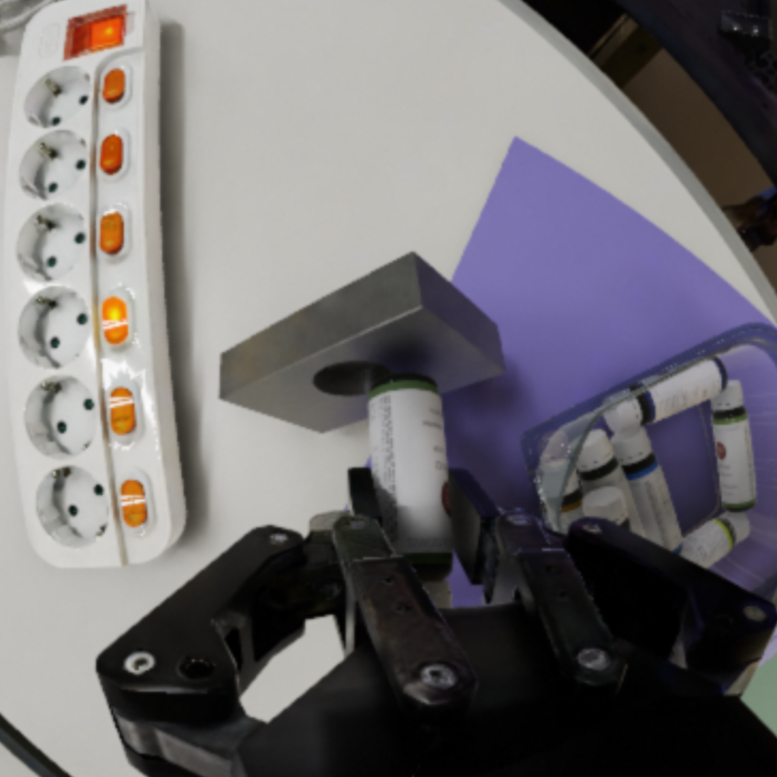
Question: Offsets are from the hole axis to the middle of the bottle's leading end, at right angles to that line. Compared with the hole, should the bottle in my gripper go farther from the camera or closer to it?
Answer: It should go farther from the camera.
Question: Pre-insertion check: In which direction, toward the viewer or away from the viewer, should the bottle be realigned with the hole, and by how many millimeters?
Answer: Away from the viewer, 4.3 mm
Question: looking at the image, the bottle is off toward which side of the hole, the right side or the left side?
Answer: the right side
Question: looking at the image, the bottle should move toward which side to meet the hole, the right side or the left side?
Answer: the left side
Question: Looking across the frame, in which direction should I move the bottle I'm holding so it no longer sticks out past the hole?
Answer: To the left.
